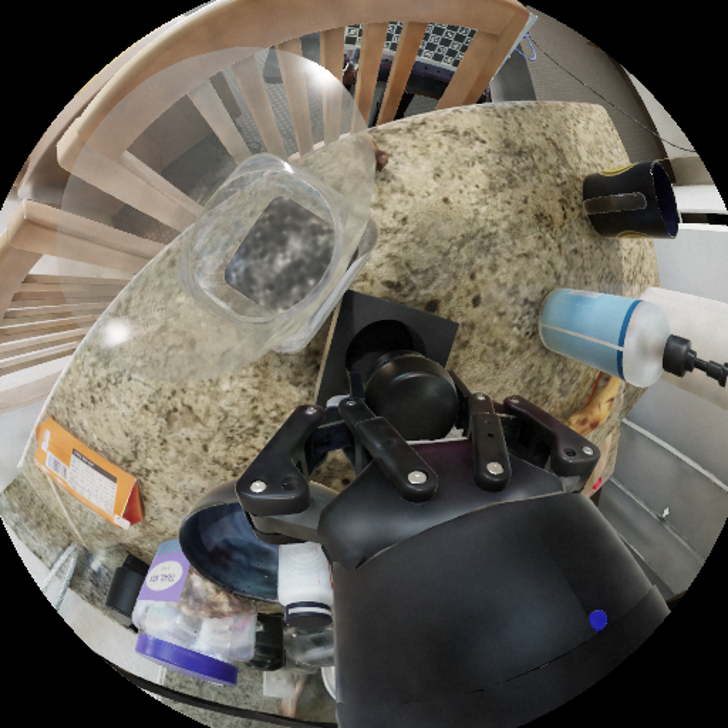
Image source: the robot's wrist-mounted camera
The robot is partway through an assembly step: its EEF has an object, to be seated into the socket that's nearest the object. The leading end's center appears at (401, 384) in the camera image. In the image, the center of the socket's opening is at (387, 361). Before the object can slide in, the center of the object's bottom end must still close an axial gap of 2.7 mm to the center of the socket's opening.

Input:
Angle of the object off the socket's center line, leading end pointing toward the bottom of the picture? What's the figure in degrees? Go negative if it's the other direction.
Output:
1
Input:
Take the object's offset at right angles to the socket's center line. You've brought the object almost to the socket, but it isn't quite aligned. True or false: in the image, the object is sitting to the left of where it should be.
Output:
False
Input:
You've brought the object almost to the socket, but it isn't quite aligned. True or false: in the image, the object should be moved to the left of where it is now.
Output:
True
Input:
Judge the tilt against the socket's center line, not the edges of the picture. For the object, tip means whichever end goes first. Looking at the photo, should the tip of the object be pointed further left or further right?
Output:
It should be pointed further left.
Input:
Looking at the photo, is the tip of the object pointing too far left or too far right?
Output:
It's pointing too far right.
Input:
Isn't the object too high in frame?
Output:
No
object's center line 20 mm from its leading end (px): (407, 396)
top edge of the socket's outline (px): (388, 319)
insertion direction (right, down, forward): [-0.15, -0.29, 0.95]
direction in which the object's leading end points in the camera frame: [-0.05, -0.28, 0.96]
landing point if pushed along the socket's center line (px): (400, 383)
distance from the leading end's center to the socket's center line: 17.8 mm
